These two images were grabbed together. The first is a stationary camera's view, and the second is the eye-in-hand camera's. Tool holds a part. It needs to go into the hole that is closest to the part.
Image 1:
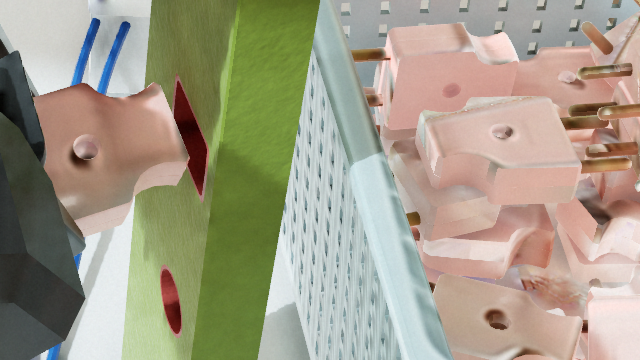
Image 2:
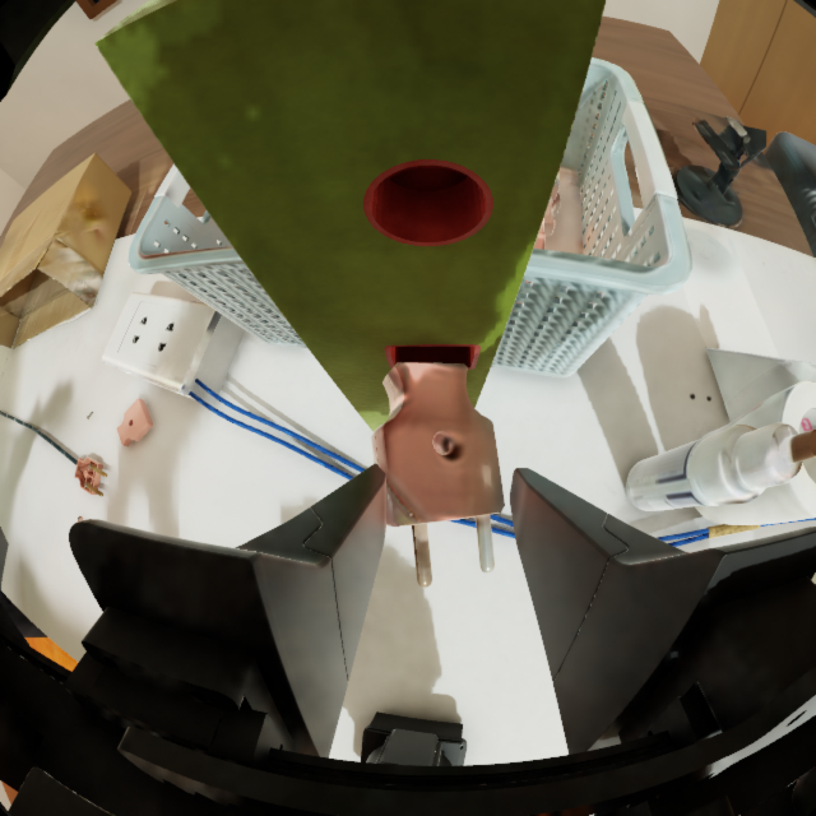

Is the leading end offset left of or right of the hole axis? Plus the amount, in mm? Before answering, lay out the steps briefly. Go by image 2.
Leading end at (423, 370), hole at (432, 358)
Gap along the axis ≈ 3.7 mm
Pushed straight in, it lands at (423, 358)
Its miss has a component of 9.1 px left
Scale that way ≈ 3.46 px/mm
Offset = 9.1 / 3.46 = 2.6 mm
So: 2.6 mm left
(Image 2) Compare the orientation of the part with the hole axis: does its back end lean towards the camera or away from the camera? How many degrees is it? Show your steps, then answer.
If it were straight, the part would be seen about 70° from end-on
It's seen about 70° from end-on
Its back end leans 70 - 70 = 0°
So: 0 degrees
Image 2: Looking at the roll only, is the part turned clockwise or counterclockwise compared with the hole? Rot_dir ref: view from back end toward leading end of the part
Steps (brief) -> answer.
Across its leading end, its midline runs from (386, 370) to (458, 370)
Matched to the hole, that would run from (385, 374) to (461, 365)
So it's rolled about 20° clockwise
So: Clockwise
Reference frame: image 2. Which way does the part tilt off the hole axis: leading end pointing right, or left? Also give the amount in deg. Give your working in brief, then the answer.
Leading end at (423, 370)
50 mm back along its center line: (445, 548)
If it were straight, that would be at (422, 549)
The difference has a component of 22.7 px right
At about 3.78 px/mm, that's 22.7 / 3.78 = 6.0 mm
Its back end leans asin(6.0 / 50) = 7° that way, so its leading end points left
So: 7 degrees left
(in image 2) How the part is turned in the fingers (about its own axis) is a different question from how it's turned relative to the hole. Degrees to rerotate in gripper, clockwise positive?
-17°
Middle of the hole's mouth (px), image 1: (189, 137)
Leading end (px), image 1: (171, 132)
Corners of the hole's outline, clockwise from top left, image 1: (177, 76), (207, 148), (201, 199), (172, 127)
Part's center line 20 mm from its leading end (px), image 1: (91, 153)
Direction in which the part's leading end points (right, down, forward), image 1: [0.88, -0.25, 0.39]
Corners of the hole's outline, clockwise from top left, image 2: (388, 346), (476, 346), (470, 368), (394, 369)
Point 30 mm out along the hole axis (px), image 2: (432, 462)
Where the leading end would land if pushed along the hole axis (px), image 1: (186, 129)
